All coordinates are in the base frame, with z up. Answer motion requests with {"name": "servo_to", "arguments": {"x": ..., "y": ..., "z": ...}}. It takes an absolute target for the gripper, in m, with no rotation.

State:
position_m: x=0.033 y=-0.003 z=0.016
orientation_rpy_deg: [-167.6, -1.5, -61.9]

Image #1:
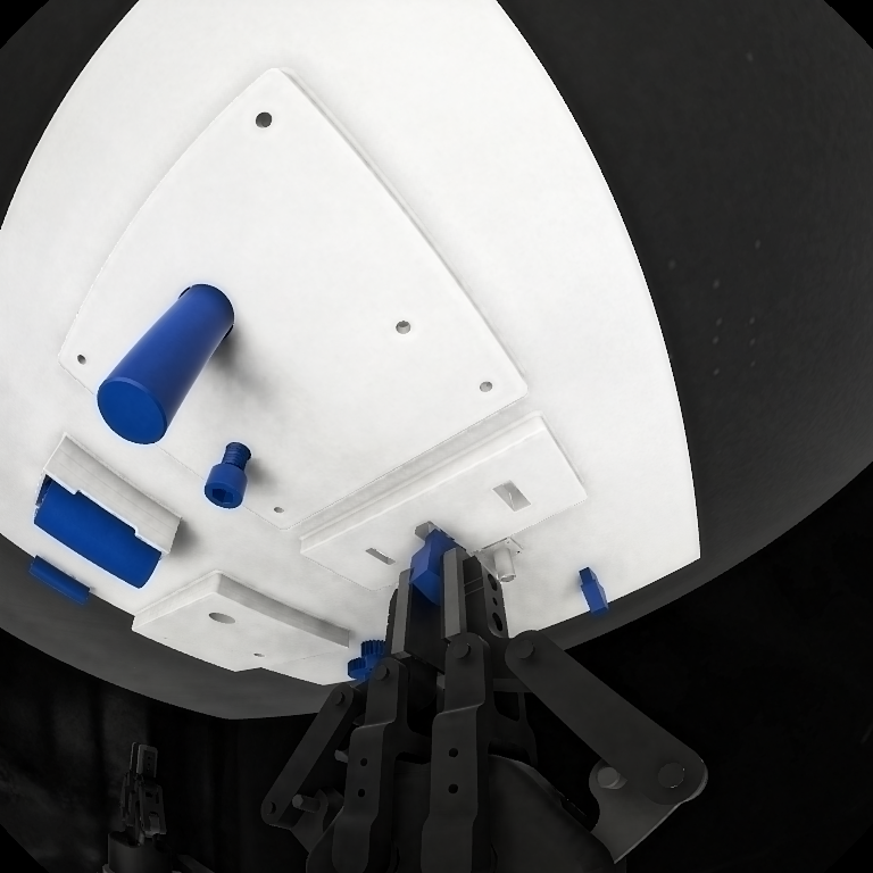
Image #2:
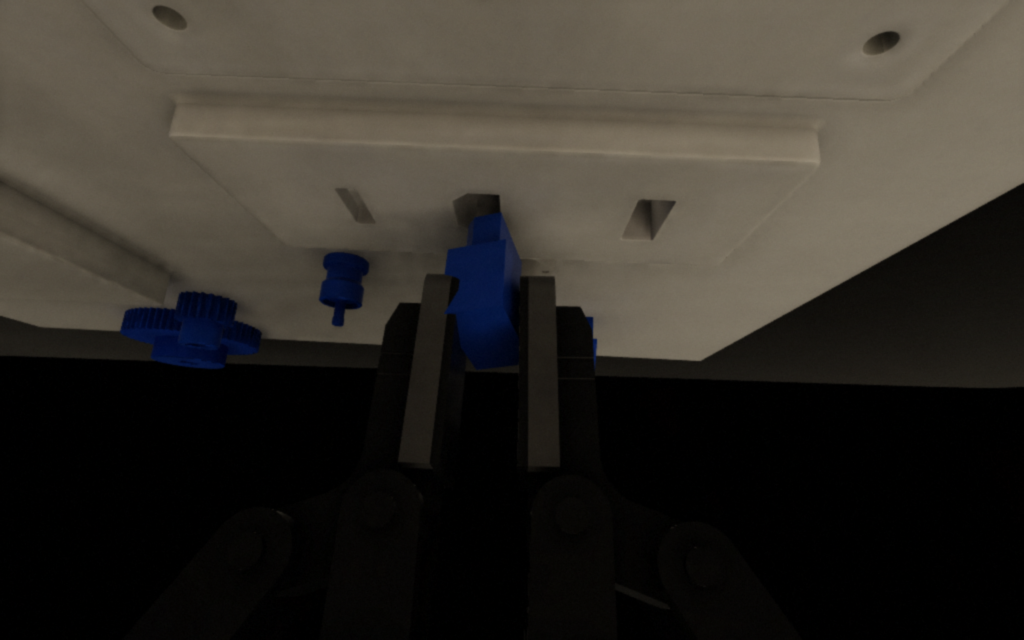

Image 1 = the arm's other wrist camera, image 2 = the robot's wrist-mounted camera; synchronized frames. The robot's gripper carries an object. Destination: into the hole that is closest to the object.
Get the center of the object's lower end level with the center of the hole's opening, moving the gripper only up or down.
{"name": "servo_to", "arguments": {"x": 0.033, "y": -0.003, "z": 0.011}}
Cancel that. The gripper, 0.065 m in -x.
{"name": "servo_to", "arguments": {"x": -0.032, "y": -0.003, "z": 0.016}}
